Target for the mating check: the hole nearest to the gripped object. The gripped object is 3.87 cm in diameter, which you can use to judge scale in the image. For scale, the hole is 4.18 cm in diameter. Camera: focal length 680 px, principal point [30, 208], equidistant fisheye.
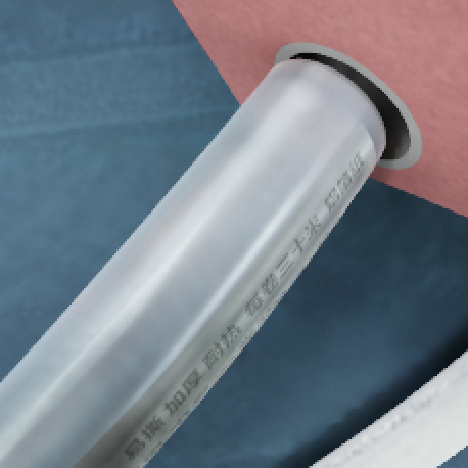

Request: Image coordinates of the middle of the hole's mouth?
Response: [346, 108]
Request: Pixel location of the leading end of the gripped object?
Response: [329, 108]
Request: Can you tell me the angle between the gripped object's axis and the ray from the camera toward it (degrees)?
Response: 57 deg
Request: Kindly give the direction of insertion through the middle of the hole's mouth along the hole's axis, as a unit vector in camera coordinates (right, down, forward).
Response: [0.66, -0.75, 0.06]
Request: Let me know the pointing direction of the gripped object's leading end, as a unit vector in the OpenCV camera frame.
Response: [0.67, -0.72, 0.17]
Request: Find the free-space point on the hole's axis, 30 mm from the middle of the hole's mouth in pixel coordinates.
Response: [286, 190]
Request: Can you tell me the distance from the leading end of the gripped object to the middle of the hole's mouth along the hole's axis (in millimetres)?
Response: 3.0 mm
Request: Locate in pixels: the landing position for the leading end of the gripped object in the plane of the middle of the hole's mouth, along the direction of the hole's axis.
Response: [334, 101]
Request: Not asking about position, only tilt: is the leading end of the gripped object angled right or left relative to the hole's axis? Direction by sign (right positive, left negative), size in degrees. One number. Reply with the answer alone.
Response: 0
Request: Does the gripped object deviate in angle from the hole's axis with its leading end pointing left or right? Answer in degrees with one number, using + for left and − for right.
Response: 0
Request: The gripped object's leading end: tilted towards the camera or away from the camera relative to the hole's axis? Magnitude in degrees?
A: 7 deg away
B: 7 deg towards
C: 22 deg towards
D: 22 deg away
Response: A
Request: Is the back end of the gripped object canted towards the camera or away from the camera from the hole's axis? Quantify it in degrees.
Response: Towards, 7 deg
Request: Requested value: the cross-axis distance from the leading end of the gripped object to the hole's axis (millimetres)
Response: 3.9 mm
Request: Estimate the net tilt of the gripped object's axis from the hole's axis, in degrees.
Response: 7 deg
